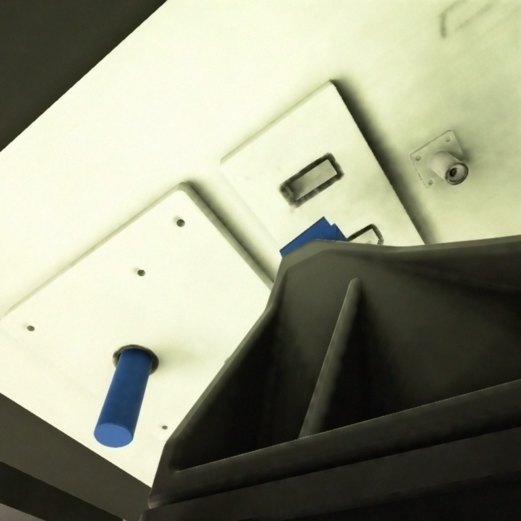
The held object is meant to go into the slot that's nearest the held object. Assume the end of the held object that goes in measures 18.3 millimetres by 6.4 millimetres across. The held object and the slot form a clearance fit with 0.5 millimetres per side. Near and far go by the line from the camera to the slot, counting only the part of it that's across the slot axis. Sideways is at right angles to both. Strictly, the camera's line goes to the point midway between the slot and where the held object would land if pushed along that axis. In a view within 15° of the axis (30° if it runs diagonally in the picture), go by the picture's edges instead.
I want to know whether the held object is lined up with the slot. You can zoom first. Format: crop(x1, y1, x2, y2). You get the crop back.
crop(250, 140, 400, 290)
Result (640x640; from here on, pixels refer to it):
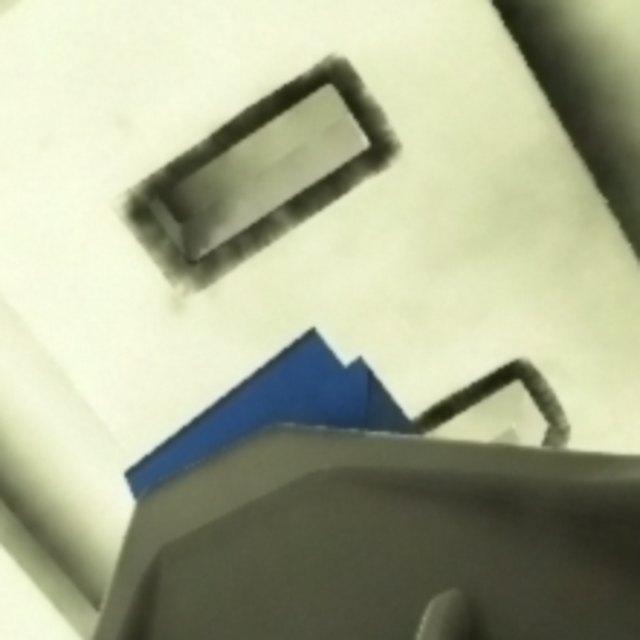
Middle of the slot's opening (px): (258, 177)
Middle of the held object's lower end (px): (240, 428)
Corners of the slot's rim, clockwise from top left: (144, 205), (330, 80), (374, 148), (190, 268)
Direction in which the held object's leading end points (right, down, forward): [-0.14, -0.46, 0.88]
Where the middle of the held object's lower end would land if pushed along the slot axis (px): (196, 273)

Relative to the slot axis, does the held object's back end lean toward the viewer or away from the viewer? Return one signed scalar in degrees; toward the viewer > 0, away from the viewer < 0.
2

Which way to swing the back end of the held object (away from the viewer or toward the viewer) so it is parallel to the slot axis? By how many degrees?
2° away

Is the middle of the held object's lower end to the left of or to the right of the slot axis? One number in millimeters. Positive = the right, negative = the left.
-8.0

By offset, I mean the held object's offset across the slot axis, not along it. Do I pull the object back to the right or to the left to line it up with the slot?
right

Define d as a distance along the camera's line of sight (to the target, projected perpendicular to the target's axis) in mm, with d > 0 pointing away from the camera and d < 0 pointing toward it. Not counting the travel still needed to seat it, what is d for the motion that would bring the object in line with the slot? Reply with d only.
-6.8

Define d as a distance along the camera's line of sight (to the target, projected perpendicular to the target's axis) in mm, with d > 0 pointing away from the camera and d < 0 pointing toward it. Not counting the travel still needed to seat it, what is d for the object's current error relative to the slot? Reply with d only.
6.8

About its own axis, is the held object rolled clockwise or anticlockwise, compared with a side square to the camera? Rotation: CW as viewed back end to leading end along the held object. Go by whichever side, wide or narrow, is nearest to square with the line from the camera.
Anticlockwise

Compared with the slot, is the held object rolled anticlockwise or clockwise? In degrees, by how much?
3° anticlockwise

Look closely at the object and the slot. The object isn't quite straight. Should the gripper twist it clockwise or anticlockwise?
clockwise

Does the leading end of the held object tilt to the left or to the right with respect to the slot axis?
Left
